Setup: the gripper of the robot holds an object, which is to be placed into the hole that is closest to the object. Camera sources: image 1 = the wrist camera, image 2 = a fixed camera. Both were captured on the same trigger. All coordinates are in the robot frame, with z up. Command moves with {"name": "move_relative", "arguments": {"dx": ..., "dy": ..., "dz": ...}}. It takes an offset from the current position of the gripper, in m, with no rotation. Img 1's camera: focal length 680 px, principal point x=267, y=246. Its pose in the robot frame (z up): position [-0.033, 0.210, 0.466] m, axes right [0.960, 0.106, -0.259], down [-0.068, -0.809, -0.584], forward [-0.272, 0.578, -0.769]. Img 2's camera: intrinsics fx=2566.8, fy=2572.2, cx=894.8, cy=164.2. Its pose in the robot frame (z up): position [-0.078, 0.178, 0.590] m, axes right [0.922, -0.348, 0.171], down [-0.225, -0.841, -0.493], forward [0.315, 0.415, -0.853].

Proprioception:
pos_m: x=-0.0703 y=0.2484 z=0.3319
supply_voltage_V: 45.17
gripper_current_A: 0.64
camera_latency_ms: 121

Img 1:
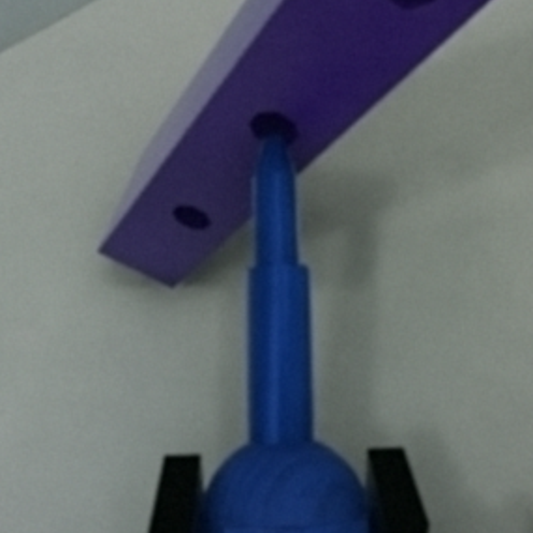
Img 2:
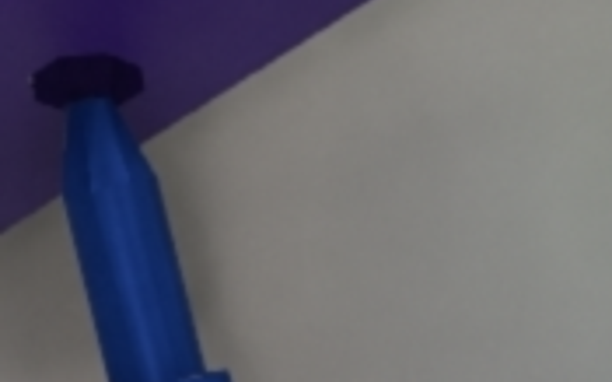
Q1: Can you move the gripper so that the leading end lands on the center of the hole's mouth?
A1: {"name": "move_relative", "arguments": {"dx": 0.0004, "dy": 0.0009, "dz": 0.0015}}
